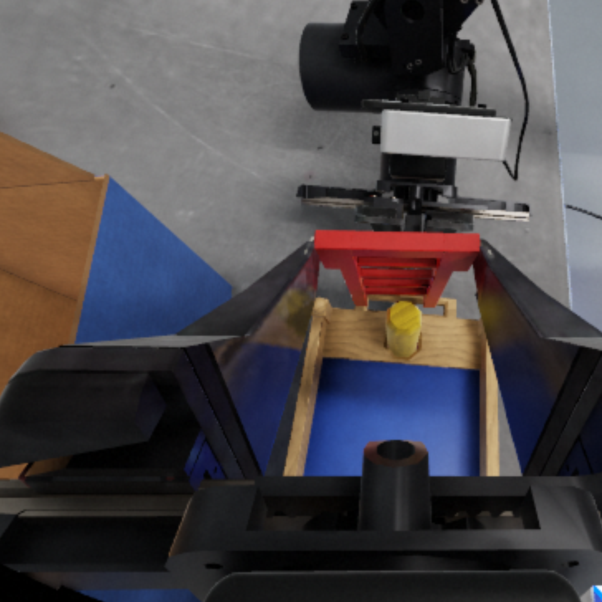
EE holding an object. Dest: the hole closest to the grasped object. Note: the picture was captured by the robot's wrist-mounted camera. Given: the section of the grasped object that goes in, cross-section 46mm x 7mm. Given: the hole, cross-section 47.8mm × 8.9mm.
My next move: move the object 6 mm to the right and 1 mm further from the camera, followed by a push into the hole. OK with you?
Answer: No. Swing the object's rear end 5° further from the camera, pivoting on its lower end. Turn it 4° clockwise, as seen from its rear end. Then make that move, and guide it straight in.
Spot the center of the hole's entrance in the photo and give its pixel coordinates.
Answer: [405, 305]
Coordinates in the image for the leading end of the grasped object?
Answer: [395, 302]
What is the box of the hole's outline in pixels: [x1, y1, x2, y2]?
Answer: [364, 295, 446, 316]
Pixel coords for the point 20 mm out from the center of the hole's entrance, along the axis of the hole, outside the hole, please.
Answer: [406, 295]
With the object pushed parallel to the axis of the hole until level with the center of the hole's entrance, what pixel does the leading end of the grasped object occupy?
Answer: [395, 307]
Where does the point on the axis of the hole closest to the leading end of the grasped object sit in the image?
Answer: [406, 301]
